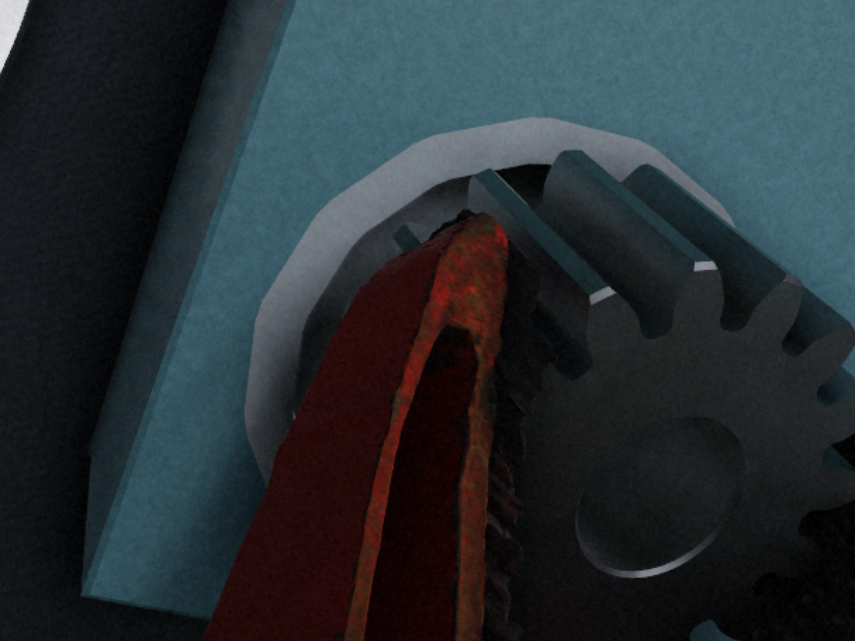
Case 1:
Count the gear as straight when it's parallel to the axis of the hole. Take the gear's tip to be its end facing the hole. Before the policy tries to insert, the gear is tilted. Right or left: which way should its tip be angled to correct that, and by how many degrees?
Right, 8 degrees
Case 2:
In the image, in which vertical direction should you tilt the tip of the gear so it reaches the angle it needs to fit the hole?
Down
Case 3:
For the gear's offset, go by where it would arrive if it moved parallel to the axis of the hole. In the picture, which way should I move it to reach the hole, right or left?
left
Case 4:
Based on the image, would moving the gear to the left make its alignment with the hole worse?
No
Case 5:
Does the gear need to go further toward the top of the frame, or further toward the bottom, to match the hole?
Further toward the bottom
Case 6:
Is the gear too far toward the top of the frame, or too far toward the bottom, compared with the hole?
Too far toward the top
